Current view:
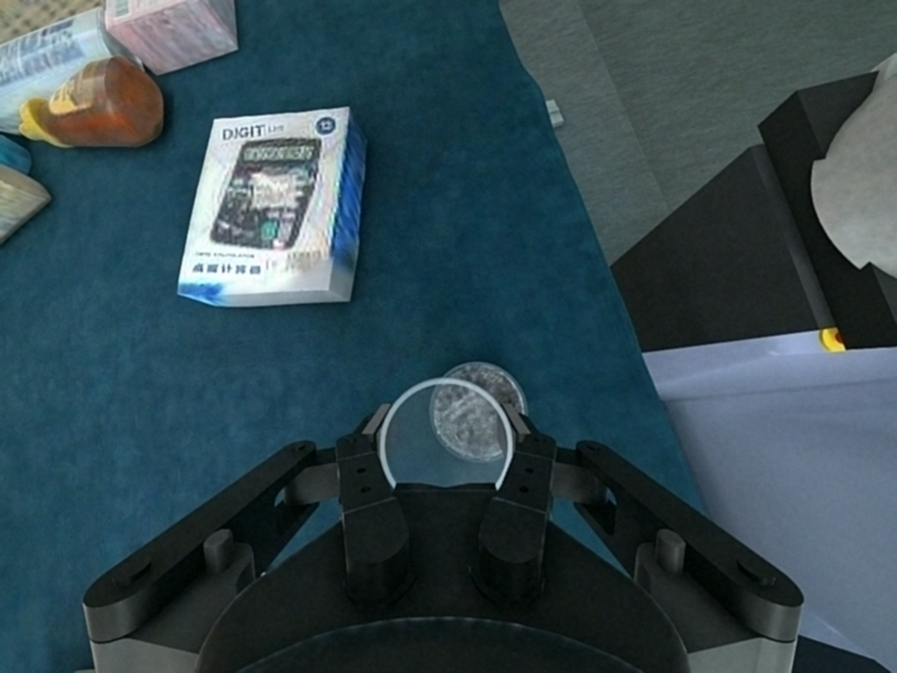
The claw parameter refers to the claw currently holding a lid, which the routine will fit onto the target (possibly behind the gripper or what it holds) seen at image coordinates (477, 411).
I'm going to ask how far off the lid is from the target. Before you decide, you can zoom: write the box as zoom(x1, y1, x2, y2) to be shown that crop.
zoom(350, 290, 600, 540)
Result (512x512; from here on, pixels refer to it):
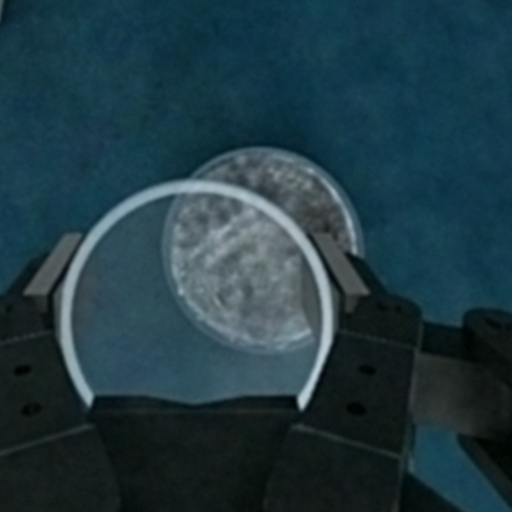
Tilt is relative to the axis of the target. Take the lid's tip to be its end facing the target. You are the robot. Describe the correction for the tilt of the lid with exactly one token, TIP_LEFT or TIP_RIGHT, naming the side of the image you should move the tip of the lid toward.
TIP_RIGHT
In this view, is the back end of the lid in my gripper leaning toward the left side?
No
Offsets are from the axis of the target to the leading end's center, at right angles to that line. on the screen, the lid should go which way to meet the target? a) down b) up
b
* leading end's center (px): x=197, y=308
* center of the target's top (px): x=260, y=248
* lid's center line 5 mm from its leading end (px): x=196, y=315
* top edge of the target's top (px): x=259, y=146
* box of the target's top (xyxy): [162, 147, 363, 354]
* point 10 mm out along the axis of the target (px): x=259, y=253
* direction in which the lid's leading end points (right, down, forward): [0.00, 0.06, 1.00]
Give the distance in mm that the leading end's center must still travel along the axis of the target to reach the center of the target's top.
Hard to tell from nearly end-on: roughly 25 to 42 mm. A look from the side would help.
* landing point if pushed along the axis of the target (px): x=212, y=280
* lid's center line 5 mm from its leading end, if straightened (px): x=193, y=313
